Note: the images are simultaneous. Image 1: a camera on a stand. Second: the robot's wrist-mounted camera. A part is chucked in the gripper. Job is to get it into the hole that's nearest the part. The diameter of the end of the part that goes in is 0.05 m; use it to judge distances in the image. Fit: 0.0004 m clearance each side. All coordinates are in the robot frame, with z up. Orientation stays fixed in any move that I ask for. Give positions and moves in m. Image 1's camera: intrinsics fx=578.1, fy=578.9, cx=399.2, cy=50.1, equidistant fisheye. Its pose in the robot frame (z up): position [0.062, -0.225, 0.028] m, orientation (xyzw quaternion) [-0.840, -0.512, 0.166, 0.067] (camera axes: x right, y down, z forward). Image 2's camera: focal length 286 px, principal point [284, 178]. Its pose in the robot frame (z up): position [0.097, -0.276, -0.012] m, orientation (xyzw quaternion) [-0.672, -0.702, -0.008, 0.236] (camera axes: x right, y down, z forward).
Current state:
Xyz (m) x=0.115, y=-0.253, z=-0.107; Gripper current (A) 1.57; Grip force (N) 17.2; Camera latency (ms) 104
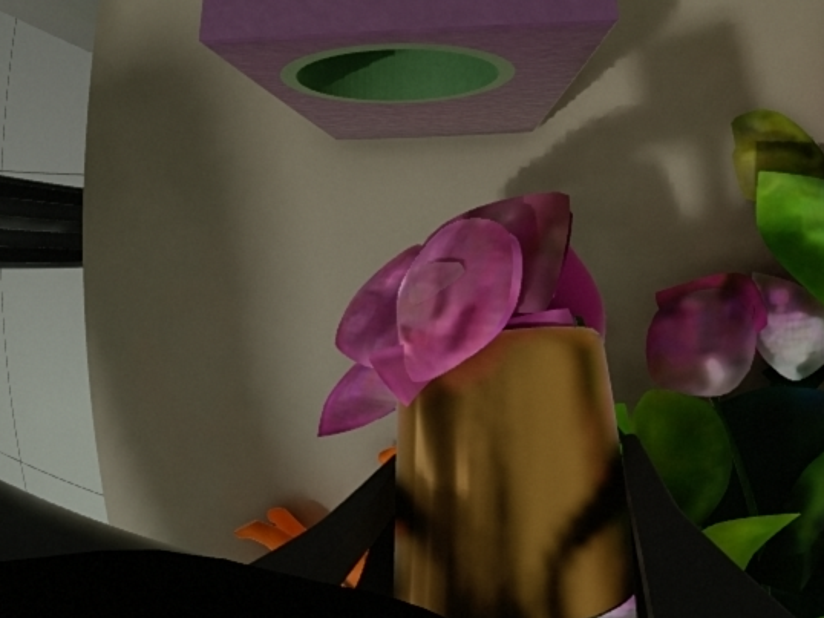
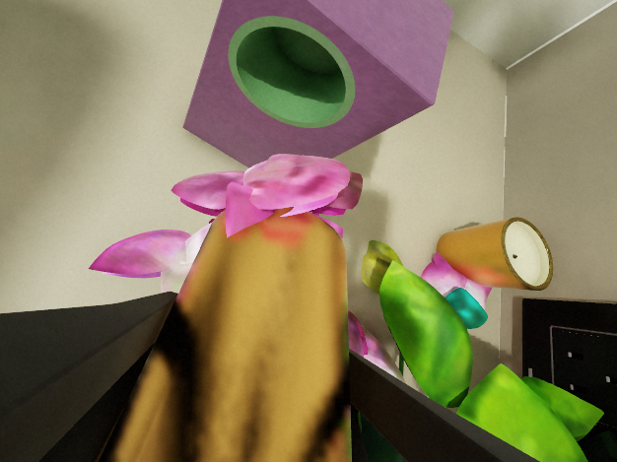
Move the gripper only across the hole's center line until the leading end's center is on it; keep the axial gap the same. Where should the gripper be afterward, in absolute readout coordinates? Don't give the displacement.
x=0.105, y=-0.274, z=-0.108

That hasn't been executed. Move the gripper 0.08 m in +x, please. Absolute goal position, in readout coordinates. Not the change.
x=0.195, y=-0.253, z=-0.107
